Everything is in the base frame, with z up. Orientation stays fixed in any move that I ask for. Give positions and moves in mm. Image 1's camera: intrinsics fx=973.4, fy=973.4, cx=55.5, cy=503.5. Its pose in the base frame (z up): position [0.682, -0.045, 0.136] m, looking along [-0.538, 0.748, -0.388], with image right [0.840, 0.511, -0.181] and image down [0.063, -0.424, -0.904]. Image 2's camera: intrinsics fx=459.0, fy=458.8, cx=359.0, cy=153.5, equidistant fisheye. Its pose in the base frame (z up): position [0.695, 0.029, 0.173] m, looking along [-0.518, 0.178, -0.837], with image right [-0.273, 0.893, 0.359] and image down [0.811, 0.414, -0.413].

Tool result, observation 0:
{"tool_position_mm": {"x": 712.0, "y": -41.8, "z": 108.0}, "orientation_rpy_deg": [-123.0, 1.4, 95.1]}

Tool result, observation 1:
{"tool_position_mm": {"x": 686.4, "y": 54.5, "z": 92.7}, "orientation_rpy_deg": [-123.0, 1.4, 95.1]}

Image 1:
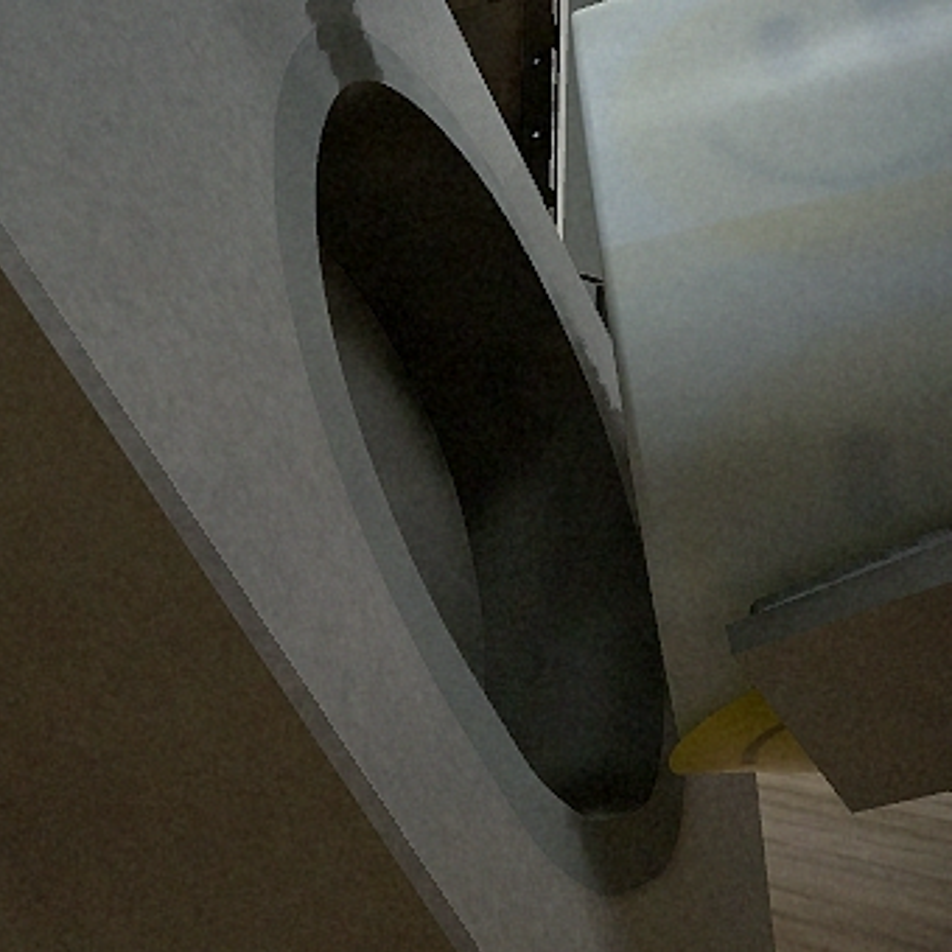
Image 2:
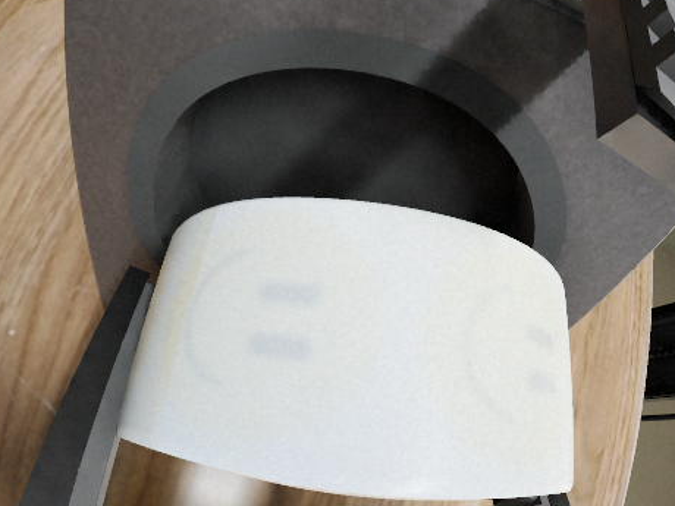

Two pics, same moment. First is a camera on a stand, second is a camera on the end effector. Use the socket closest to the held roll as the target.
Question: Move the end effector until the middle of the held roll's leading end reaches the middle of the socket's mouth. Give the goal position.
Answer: {"x": 678.7, "y": 46.9, "z": 92.5}

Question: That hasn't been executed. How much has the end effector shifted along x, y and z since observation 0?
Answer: {"x": -25.6, "y": 96.3, "z": -15.3}

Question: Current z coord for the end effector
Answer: 92.7

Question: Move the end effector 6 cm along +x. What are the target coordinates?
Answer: {"x": 746.4, "y": 54.5, "z": 92.7}
